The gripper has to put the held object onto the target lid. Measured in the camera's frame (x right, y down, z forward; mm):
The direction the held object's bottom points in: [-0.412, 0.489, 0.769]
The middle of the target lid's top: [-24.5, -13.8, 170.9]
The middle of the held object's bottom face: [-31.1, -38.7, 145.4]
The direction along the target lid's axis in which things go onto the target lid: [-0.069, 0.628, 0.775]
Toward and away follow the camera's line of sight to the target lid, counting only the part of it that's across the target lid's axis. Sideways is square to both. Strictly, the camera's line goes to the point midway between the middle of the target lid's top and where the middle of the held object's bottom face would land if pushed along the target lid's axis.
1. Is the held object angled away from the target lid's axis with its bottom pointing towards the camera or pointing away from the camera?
away

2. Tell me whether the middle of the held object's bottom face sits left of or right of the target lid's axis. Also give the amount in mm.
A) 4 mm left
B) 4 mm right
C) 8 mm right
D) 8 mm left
D

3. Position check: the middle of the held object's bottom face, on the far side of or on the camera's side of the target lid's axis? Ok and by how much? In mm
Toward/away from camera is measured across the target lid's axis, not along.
far side, 5 mm

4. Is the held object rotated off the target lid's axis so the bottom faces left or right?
left
